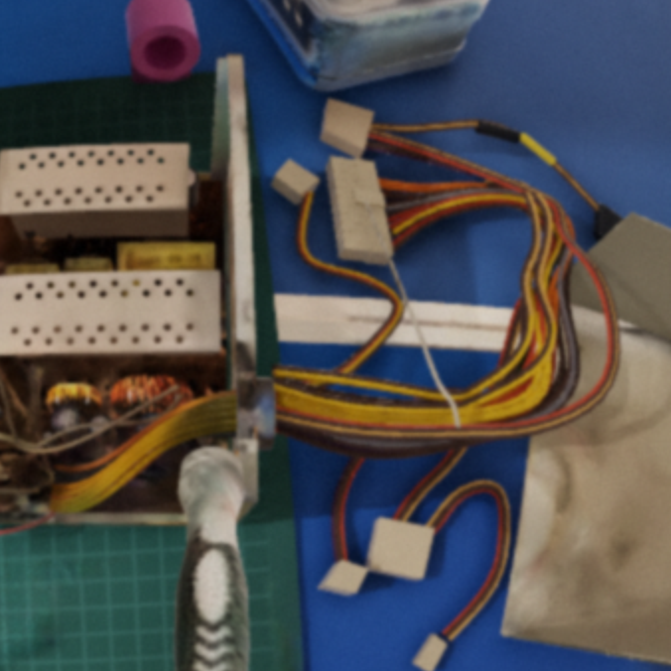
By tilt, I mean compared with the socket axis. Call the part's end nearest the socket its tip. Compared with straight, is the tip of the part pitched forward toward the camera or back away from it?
The tip is pitched back away from the camera.

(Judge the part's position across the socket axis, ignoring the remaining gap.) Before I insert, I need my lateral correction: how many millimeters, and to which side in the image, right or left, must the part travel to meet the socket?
4 mm, right

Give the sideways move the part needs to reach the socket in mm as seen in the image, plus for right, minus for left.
+4 mm

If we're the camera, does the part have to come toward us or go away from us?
away from us

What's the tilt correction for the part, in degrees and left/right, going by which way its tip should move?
4.8° left
